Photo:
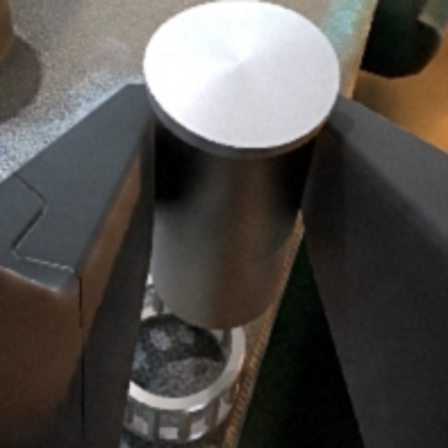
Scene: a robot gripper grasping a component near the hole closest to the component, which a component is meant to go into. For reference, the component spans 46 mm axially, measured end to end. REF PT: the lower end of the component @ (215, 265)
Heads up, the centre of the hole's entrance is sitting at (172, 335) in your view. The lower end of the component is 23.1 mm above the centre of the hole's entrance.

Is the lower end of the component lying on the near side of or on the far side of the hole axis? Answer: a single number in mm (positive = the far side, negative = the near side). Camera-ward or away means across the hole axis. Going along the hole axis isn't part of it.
0

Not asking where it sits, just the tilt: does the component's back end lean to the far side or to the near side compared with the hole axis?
Near side

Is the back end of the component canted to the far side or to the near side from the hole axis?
Near side

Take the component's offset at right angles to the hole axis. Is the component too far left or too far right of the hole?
right

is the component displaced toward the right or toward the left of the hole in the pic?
toward the right
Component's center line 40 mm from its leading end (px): (237, 96)
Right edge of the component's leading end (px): (281, 274)
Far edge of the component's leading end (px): (220, 208)
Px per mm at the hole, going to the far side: 5.8
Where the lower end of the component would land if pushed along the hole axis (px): (205, 340)
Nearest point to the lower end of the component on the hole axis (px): (178, 261)
